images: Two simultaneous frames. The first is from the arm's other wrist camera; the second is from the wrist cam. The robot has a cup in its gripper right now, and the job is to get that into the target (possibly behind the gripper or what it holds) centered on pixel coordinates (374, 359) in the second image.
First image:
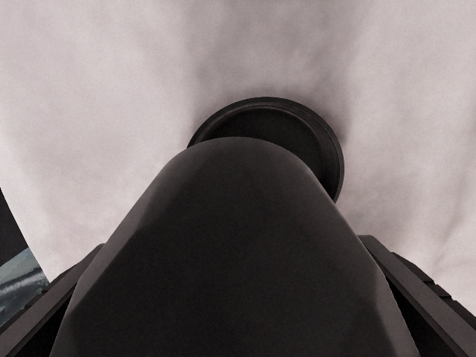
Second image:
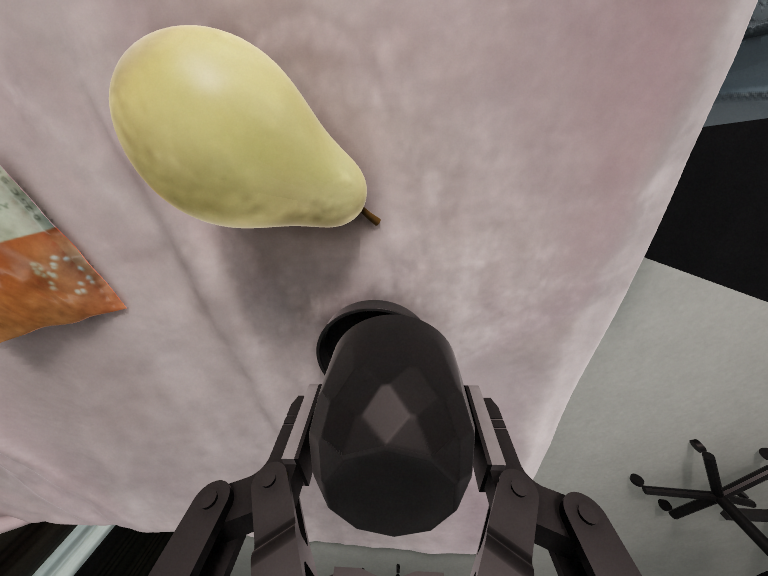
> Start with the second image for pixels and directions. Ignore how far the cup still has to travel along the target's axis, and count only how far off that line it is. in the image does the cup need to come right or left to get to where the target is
left
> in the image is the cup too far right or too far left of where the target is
too far right
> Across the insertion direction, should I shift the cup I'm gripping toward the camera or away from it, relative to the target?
I should shift it away from the camera.
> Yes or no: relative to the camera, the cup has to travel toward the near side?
No
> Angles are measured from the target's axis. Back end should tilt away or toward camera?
away
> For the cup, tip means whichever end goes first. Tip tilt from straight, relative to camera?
6° away from the camera.
